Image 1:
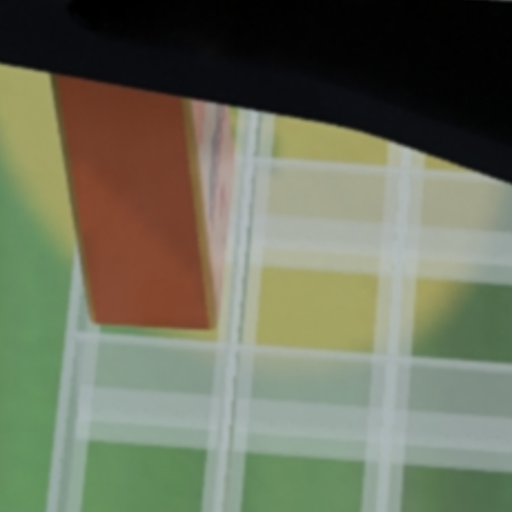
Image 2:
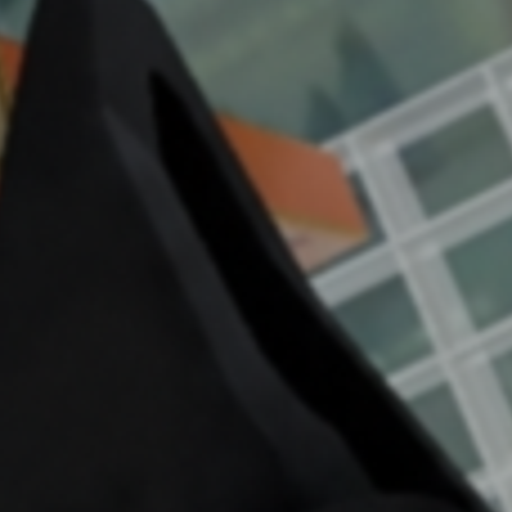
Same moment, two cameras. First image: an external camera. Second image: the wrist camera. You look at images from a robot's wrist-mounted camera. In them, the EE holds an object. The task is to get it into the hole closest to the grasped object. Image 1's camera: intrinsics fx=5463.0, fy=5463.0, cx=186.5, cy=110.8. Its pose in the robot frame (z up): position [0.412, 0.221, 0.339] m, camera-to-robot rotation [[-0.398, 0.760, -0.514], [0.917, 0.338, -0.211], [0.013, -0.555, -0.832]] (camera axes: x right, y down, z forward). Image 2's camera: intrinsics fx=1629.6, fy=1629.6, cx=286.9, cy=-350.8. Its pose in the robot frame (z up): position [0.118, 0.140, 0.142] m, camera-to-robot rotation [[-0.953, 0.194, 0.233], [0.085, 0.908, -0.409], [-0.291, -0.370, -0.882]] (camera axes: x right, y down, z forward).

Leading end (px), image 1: (162, 241)
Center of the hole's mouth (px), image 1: (161, 245)
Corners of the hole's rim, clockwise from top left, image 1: (95, 154), (242, 163), (229, 339), (79, 329)
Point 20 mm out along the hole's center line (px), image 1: (164, 118)
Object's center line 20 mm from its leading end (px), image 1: (147, 128)
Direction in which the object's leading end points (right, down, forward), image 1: [0.06, 0.49, 0.87]
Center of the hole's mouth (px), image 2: (301, 223)
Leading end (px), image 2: (294, 225)
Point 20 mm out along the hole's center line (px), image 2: (251, 213)
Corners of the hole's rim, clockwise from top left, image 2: (218, 208), (343, 141), (387, 240), (258, 308)
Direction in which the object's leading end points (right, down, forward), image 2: [0.38, 0.39, 0.84]
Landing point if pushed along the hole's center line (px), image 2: (297, 226)
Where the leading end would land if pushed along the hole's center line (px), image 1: (162, 250)

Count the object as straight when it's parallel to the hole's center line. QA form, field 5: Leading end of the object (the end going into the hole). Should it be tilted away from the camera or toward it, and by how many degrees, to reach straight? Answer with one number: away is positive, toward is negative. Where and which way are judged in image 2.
6°

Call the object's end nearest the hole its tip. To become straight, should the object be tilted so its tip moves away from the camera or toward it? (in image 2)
It should be tilted so its tip moves away from the camera.

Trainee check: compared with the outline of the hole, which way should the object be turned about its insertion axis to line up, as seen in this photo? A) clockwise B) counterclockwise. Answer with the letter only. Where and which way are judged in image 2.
B

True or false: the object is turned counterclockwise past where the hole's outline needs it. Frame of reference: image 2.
False

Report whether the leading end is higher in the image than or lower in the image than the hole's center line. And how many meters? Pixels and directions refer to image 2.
0.000 m

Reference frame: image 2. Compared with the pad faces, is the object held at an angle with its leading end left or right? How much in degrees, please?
Hard to tell from this view: somewhere between 13° left and 27° right. I'd look again from closer, or from another side.

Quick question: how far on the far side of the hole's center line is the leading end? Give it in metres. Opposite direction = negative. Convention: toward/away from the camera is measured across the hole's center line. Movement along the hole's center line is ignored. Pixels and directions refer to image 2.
0.000

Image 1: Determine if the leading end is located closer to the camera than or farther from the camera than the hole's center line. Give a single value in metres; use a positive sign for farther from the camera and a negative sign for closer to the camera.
-0.001

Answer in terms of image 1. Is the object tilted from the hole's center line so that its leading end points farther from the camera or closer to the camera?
Farther

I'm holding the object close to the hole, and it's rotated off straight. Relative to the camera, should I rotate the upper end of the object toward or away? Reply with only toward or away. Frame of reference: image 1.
away
